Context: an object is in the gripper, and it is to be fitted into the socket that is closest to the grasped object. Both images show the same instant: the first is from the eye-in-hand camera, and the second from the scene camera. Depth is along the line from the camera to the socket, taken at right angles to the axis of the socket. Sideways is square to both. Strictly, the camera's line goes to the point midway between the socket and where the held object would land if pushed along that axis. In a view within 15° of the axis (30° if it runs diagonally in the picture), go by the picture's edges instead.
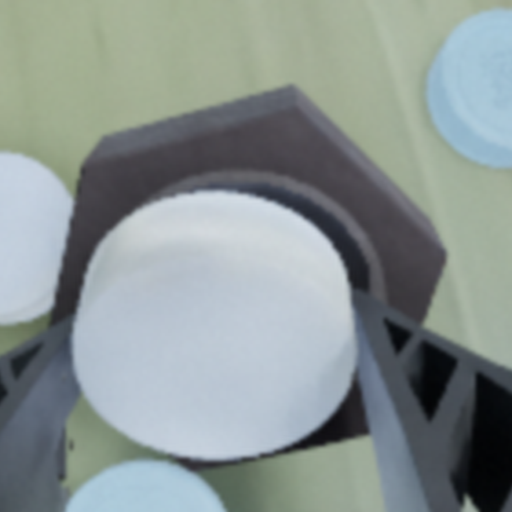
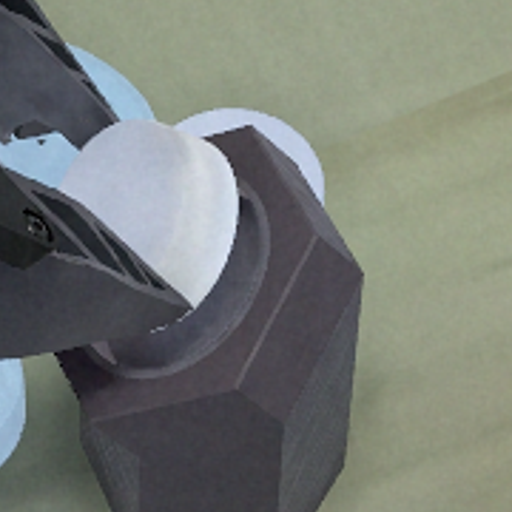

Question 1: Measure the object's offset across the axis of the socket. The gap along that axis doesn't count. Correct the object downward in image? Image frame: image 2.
Yes

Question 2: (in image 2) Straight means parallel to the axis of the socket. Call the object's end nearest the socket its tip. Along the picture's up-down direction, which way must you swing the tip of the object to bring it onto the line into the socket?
Downward

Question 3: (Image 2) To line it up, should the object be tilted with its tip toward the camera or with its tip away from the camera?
Tilt it 6° with its tip away from the camera.
